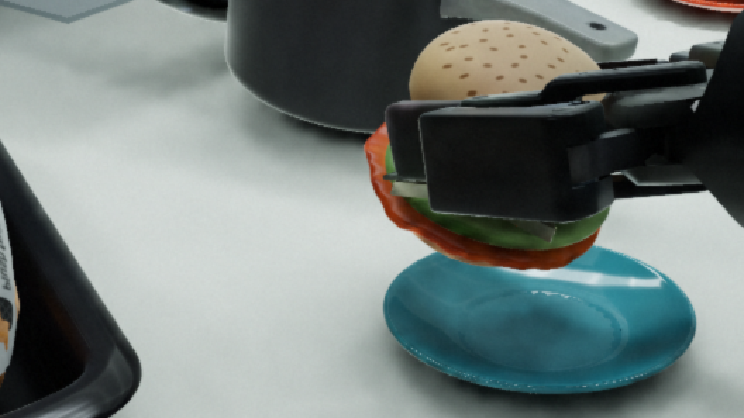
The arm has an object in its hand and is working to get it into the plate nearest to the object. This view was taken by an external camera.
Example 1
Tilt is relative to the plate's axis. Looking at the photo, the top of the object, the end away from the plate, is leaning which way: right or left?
right
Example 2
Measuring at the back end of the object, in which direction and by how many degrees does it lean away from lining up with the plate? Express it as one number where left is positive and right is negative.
-15°
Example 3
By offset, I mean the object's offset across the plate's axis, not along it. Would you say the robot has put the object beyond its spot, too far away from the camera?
Yes
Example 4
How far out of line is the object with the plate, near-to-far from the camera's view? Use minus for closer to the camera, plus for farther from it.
+17.2 mm
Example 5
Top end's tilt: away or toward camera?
toward
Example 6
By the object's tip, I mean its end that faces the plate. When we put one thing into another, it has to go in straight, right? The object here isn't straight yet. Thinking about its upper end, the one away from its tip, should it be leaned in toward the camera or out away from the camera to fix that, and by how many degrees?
Out away from the camera, 12 degrees.
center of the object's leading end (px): [468, 218]
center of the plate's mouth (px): [539, 306]
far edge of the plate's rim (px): [540, 240]
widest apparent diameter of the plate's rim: 296 px
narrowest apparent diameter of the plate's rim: 143 px
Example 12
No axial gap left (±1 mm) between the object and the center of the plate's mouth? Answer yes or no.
no
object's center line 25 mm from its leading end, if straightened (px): [471, 147]
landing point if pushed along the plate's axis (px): [466, 277]
